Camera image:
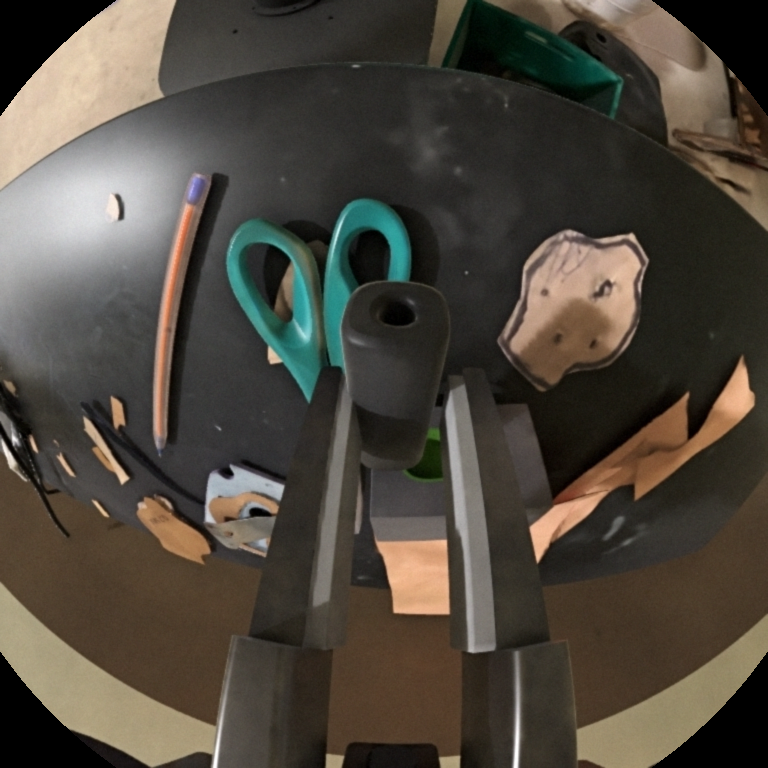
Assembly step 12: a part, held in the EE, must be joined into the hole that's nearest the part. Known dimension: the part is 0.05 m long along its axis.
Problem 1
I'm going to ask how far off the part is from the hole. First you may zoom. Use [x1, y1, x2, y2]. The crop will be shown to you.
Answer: [270, 200, 600, 530]
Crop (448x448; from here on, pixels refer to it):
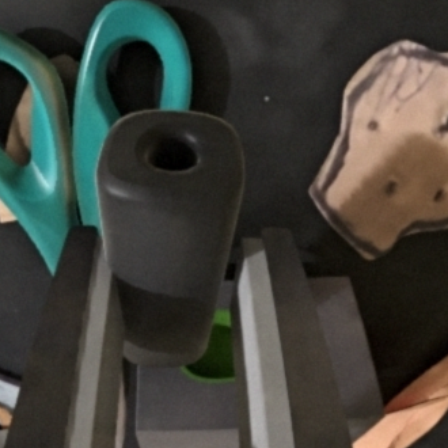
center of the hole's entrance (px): (221, 344)
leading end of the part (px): (163, 330)
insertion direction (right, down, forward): [0.05, 0.65, 0.76]
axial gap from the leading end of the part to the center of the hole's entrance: 16.9 mm
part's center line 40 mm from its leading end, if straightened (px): (153, 177)
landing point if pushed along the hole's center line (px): (165, 365)
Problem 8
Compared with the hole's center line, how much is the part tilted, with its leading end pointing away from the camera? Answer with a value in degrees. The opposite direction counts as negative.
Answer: +5
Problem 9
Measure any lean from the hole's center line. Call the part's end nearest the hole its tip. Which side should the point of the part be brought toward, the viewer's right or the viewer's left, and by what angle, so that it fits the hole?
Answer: The viewer's right, 4°
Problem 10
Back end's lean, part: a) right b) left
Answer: a
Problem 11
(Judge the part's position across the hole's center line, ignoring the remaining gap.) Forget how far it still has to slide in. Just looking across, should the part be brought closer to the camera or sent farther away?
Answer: farther away
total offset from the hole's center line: 14.6 mm
